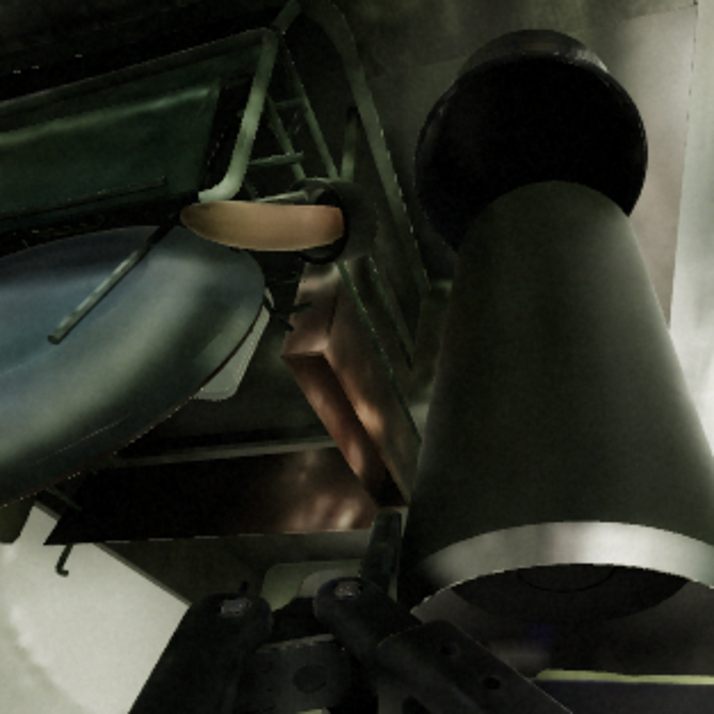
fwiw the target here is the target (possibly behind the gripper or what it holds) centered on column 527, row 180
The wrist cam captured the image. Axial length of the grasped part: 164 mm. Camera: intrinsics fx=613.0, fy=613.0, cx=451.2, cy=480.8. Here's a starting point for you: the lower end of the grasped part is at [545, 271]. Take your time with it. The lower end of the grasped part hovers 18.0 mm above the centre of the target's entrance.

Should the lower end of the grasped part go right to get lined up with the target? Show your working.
Leading end at [545, 271], target at [527, 180]
Gap along the axis ≈ 18.0 mm
Pushed straight in, it lands at [544, 242]
Its miss has a component of 15.4 px right
Scale that way ≈ 2.58 px/mm
Offset = 15.4 / 2.58 = 6.0 mm
So: No
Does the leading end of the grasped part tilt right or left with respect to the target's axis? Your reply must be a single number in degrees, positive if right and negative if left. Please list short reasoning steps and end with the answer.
Leading end at [545, 271]
50 mm back along its center line: [551, 351]
If it were straight, that would be at [548, 364]
The difference has a component of 3.0 px right
At about 2.92 px/mm, that's 3.0 / 2.92 = 1.0 mm
Its tail end leans asin(1.0 / 50) = 1° that way, so its leading end points left
So: -1
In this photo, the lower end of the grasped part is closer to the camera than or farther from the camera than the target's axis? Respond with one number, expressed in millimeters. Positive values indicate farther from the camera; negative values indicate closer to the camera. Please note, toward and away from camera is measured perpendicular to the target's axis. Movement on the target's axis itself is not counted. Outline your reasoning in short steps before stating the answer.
Leading end at [545, 271], target at [527, 180]
Gap along the axis ≈ 18.0 mm
Pushed straight in, it lands at [544, 242]
Its miss has a component of 63.3 px farther from the camera
Scale that way ≈ 2.31 px/mm
Offset = 63.3 / 2.31 = 27.4 mm
So: 27.4
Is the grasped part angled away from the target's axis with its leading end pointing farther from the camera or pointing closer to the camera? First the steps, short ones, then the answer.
If it were straight, the grasped part would be seen about 38° from end-on
It's seen about 31° from end-on
Its tail end leans 38 - 31 = 7° closer to the camera, so its leading end points farther from the camera
So: Farther
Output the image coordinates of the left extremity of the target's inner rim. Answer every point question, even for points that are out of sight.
[420, 190]
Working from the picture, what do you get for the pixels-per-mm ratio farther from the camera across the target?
2.5
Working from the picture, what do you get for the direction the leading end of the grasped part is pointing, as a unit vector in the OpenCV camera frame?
[0.06, -0.77, 0.64]
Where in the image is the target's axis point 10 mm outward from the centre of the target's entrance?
[528, 196]
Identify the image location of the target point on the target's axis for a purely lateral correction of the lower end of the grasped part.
[528, 209]
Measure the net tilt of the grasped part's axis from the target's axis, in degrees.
7
